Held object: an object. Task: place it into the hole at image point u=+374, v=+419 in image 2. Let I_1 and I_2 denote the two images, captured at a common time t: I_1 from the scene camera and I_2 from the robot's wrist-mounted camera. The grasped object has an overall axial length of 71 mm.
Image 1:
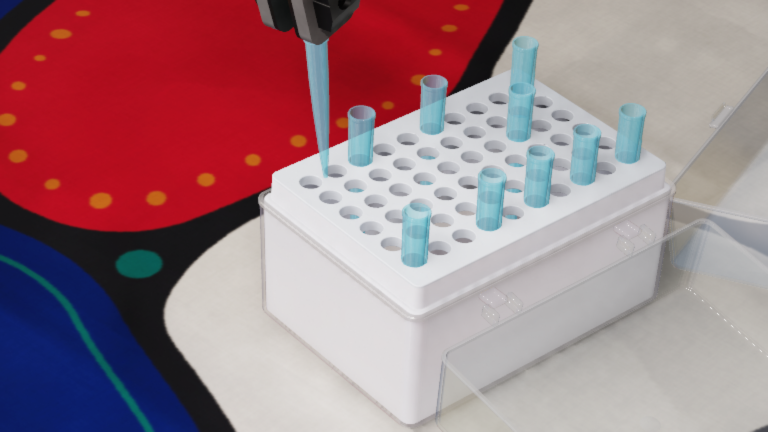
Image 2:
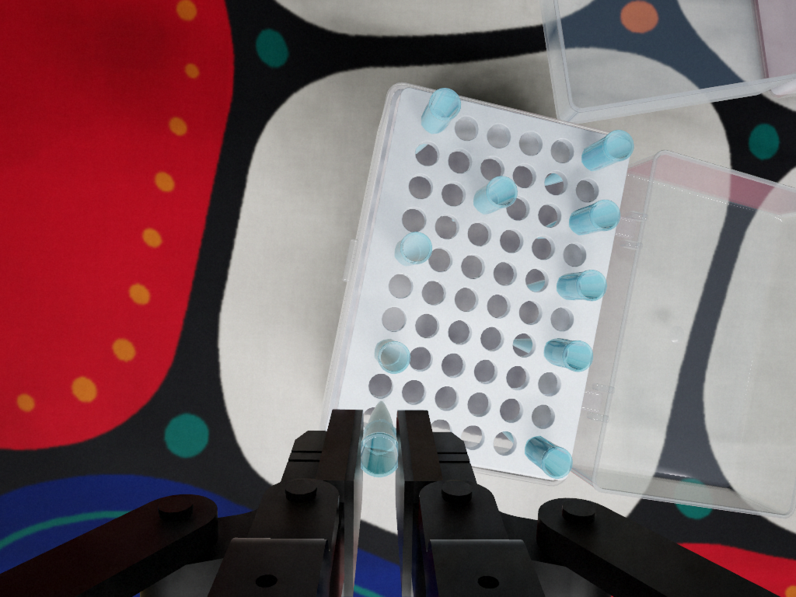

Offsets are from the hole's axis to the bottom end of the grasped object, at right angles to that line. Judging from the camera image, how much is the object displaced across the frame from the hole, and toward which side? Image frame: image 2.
2.1 mm toward the right
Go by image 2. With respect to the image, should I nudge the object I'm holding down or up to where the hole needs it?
down
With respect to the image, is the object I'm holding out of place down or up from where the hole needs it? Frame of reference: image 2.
up
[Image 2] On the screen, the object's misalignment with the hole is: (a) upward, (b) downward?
(a) upward
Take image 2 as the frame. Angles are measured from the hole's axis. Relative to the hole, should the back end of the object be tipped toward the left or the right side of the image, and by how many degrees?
Toward the right side, 6 degrees
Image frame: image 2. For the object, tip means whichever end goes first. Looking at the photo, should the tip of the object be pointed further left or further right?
It should be pointed further left.
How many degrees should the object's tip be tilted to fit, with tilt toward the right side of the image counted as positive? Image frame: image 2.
-6°
